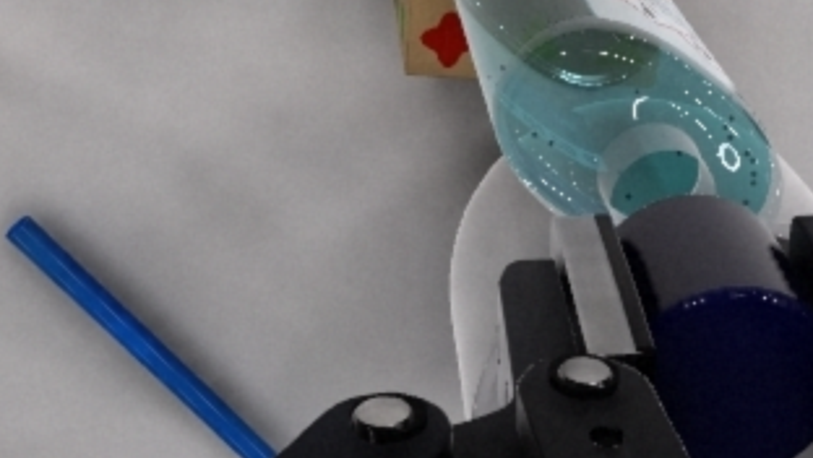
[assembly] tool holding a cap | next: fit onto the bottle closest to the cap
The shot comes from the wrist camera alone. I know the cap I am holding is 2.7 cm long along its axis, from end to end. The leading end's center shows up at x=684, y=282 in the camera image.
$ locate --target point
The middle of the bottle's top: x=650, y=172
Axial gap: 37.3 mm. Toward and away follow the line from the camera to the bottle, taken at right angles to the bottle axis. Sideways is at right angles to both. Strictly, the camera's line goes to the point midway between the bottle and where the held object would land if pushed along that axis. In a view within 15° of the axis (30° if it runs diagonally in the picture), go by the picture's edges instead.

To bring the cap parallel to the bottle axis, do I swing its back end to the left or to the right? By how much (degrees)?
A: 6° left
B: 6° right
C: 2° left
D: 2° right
D

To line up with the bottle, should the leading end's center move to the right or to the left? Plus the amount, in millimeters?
2.5 mm right

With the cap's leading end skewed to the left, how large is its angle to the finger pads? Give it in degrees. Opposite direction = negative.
0

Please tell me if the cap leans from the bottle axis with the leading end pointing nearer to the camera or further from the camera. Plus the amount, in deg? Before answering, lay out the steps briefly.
Leading end at x=684, y=282
20 mm back along its center line: x=718, y=362
If it were straight, that would be at x=727, y=367
The difference has a component of 8.6 px nearer to the camera
At about 7.34 px/mm, that's 8.6 / 7.34 = 1.2 mm
Its back end leans asin(1.2 / 20) = 3° that way, so its leading end points further from the camera
So: 3° further

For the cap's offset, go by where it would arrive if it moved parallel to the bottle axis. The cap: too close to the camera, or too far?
Too close

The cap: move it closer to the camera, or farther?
Farther
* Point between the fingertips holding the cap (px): x=689, y=293
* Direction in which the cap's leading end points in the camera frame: [-0.02, -0.49, 0.87]
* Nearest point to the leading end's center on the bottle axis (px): x=714, y=294
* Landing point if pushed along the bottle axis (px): x=624, y=160
